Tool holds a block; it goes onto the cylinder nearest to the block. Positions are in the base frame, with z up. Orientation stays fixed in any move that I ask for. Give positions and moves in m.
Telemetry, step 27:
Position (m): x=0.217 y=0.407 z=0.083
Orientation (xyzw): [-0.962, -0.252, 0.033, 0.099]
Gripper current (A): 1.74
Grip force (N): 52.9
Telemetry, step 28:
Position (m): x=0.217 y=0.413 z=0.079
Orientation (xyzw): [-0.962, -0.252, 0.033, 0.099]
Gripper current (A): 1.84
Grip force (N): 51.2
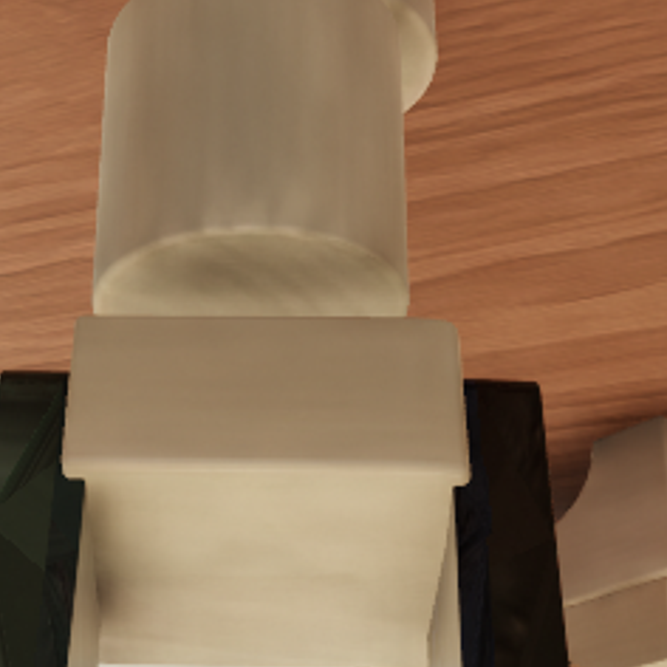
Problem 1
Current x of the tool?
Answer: 0.217

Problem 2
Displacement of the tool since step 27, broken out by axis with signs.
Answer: x=0.000 y=0.006 z=-0.004

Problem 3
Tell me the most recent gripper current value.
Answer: 1.84 A

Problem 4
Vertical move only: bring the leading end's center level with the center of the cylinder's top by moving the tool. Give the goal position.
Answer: x=0.217 y=0.413 z=0.064
